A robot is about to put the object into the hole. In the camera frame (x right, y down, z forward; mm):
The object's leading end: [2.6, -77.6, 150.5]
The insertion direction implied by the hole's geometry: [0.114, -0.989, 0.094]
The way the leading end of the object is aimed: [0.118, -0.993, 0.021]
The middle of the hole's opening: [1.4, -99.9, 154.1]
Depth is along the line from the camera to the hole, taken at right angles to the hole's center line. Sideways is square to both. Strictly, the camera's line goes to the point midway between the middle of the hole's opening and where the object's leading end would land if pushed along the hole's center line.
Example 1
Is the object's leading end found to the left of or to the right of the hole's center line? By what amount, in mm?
right, 3.6 mm
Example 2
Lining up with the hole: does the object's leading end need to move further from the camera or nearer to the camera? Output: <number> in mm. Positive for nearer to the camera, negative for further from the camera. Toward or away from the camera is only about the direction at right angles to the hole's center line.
-1.7
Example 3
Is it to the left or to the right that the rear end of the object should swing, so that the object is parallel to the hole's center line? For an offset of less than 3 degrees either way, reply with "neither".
neither
